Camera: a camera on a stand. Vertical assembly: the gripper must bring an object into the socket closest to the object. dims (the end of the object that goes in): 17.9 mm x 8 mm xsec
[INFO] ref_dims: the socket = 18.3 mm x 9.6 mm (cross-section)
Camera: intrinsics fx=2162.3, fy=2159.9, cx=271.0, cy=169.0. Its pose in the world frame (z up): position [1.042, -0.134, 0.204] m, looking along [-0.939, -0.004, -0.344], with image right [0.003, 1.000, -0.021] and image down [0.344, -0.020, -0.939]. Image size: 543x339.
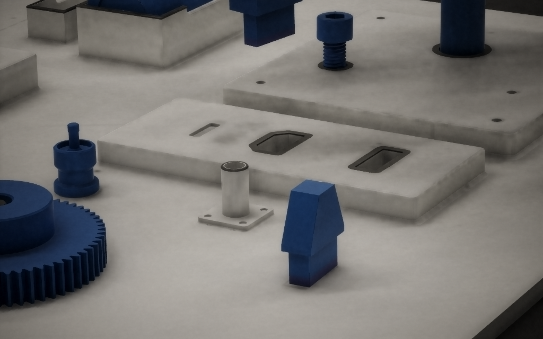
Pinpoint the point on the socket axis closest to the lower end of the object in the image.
[276, 41]
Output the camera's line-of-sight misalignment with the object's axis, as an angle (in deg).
72
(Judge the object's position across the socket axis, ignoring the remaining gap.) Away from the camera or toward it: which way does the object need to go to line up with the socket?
toward
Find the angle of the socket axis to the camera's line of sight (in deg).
71
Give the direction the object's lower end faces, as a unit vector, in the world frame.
[-0.03, 0.00, -1.00]
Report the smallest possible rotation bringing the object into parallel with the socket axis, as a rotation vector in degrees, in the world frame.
[0, -1, 0]
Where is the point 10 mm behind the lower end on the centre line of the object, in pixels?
[266, 8]
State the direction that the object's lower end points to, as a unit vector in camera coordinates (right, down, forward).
[0.02, 0.93, 0.37]
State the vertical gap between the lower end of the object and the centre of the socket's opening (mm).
33.8
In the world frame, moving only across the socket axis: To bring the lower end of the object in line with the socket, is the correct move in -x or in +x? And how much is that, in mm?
3.3 mm +x
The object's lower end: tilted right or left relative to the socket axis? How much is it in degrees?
0°
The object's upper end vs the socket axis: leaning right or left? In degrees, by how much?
0°
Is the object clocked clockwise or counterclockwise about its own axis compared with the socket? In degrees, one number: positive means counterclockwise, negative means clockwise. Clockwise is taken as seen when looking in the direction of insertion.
-14
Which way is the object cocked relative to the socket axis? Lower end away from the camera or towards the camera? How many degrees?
1° away
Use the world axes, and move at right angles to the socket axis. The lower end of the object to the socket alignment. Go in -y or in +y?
+y
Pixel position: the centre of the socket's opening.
[278, 141]
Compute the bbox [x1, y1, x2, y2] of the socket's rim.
[256, 133, 303, 152]
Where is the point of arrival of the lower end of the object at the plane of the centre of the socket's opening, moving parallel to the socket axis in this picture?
[269, 138]
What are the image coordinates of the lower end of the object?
[267, 38]
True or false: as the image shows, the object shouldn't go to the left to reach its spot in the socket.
True
